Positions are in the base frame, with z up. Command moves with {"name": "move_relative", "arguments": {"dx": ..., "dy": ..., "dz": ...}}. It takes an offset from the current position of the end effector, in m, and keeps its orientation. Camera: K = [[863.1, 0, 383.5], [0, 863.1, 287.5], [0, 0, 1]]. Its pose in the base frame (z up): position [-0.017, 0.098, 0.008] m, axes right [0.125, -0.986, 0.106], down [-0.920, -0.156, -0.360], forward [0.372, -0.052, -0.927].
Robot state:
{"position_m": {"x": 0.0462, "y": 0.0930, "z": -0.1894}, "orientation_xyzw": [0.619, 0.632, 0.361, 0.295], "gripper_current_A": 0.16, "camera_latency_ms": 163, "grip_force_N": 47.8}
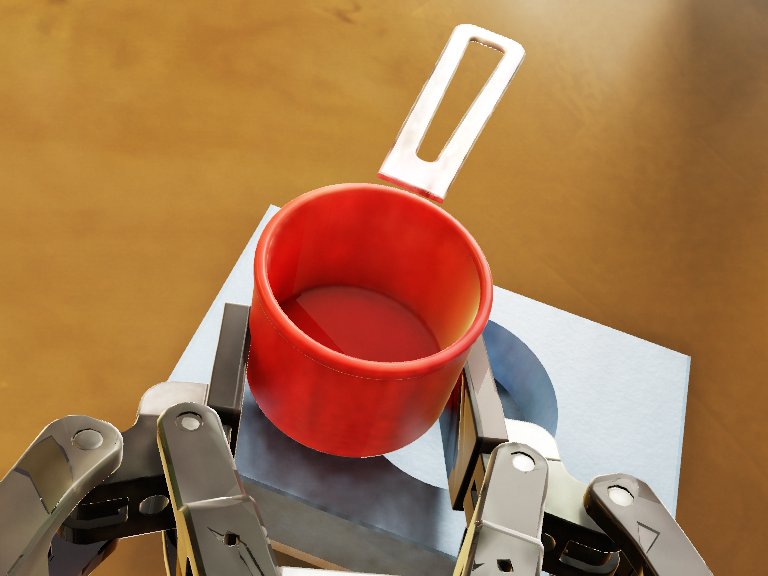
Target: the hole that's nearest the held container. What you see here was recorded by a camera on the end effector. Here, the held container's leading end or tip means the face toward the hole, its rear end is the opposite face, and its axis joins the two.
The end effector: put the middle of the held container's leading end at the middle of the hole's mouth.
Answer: {"name": "move_relative", "arguments": {"dx": 0.0015, "dy": -0.0288, "dz": -0.0159}}

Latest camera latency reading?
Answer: 163 ms
